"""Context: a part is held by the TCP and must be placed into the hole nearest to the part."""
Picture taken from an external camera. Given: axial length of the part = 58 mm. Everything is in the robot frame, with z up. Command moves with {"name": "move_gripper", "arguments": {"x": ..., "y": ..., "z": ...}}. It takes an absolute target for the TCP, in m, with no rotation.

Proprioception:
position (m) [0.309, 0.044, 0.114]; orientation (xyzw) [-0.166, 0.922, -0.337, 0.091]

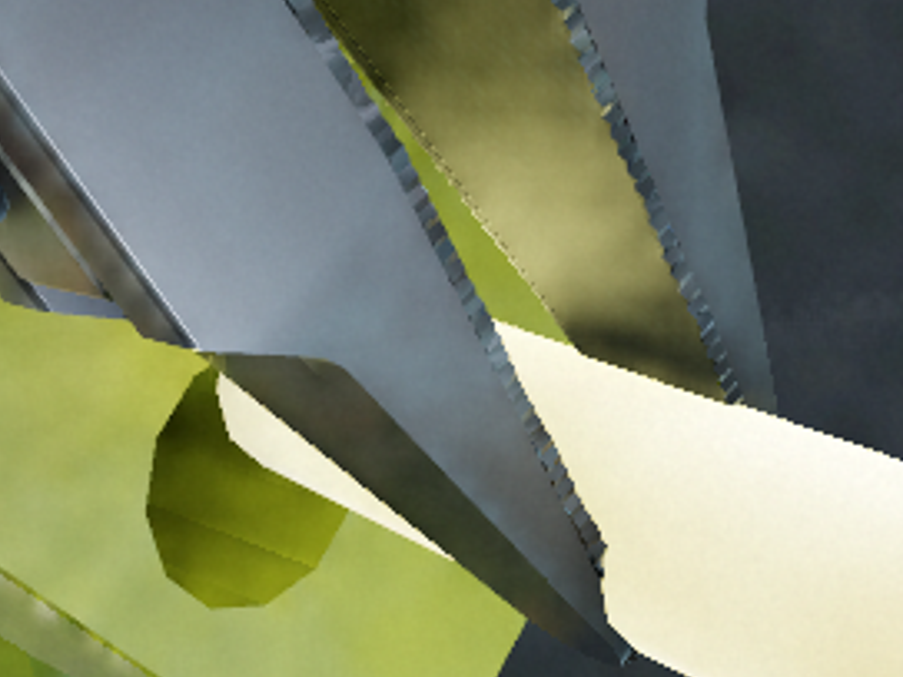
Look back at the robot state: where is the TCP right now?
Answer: [0.309, 0.044, 0.114]
